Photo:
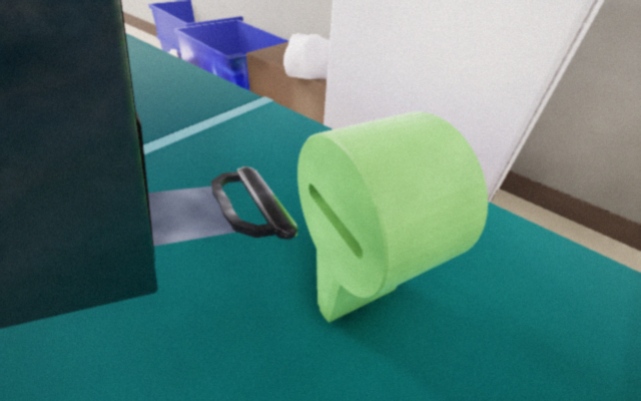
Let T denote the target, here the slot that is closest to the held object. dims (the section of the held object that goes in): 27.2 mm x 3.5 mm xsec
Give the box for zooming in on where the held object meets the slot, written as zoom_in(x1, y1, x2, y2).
zoom_in(90, 0, 400, 310)
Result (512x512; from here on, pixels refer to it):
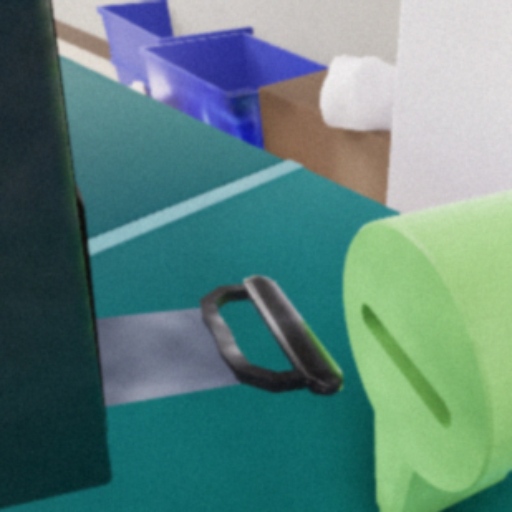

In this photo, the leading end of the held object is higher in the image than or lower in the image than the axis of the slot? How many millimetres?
9 mm higher

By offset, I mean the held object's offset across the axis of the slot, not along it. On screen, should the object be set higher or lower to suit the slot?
lower

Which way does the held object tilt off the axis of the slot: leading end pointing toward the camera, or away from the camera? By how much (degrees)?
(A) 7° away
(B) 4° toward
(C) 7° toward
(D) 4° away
A

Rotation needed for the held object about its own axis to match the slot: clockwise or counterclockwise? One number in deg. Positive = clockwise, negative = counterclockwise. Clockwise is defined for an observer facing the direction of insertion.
4

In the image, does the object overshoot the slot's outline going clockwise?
No.

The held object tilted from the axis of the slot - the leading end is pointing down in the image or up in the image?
down

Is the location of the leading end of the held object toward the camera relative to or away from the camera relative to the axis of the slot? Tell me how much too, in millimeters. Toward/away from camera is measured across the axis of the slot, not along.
8 mm toward

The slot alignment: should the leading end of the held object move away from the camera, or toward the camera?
away
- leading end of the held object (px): [304, 326]
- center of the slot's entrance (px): [401, 360]
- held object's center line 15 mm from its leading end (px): [191, 345]
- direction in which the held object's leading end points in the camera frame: [0.85, -0.16, 0.50]
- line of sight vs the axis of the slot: 66°
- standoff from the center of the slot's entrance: 16 mm
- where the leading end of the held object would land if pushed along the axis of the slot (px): [403, 296]
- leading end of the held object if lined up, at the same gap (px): [311, 392]
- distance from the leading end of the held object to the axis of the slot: 12 mm
